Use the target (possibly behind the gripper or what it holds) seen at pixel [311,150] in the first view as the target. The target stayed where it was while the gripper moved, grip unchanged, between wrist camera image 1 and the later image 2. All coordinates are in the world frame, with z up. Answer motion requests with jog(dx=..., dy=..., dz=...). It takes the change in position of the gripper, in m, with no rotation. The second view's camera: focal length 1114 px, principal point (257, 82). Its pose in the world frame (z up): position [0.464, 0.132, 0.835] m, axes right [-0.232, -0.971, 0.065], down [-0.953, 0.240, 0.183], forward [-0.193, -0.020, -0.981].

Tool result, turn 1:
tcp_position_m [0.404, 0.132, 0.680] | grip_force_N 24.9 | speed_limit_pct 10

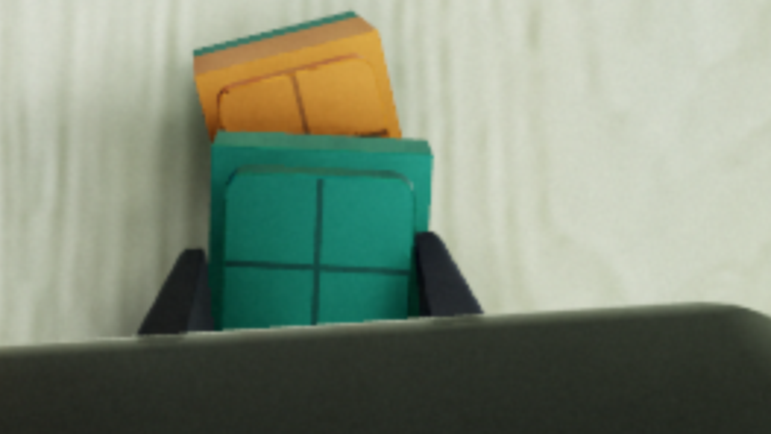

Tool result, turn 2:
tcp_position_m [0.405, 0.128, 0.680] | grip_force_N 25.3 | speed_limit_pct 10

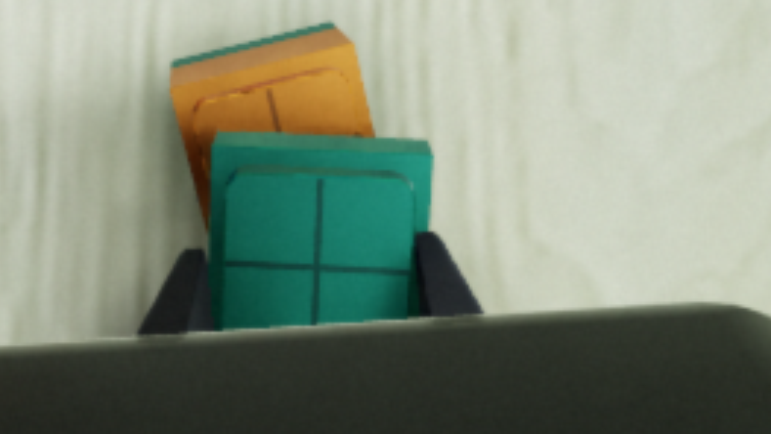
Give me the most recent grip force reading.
25.3 N
